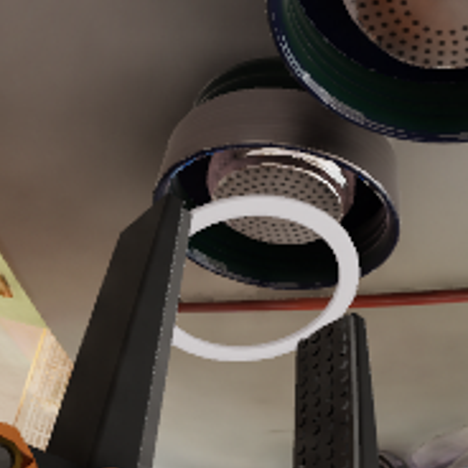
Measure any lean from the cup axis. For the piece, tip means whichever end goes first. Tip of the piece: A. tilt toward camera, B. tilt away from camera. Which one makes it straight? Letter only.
A
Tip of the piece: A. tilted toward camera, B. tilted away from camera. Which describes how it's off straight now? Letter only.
B
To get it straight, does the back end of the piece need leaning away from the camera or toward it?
Away from the camera
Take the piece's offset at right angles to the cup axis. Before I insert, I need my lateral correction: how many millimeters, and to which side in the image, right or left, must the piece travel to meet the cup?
4.2 mm, right
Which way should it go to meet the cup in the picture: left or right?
Right
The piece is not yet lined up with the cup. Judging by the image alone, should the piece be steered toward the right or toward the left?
Toward the right
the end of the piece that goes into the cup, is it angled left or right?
left
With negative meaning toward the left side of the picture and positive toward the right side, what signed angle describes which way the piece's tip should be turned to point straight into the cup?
+13°
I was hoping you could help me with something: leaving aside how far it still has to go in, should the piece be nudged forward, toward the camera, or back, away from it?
forward
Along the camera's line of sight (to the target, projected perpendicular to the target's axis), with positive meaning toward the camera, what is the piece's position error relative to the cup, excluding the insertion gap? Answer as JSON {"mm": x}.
{"mm": -4.2}
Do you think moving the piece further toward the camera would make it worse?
No
